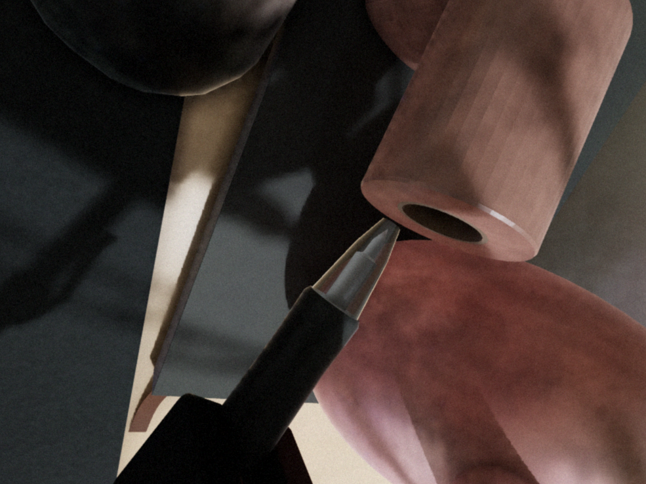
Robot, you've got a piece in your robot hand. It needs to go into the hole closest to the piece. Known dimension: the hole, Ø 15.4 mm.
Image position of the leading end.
(391, 223)
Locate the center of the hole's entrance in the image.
(440, 223)
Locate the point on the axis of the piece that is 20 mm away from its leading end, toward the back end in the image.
(324, 317)
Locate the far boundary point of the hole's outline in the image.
(434, 231)
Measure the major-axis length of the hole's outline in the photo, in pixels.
86
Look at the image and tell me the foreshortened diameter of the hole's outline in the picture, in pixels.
21
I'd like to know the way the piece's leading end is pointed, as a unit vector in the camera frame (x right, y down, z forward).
[0.58, -0.81, 0.05]
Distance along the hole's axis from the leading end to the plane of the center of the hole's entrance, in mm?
5 mm
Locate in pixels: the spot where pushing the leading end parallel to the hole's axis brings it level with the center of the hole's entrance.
(403, 199)
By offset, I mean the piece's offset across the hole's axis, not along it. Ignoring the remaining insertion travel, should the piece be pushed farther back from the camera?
Yes.
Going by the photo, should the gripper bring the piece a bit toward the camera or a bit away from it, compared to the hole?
A bit away from the camera, 5 mm.
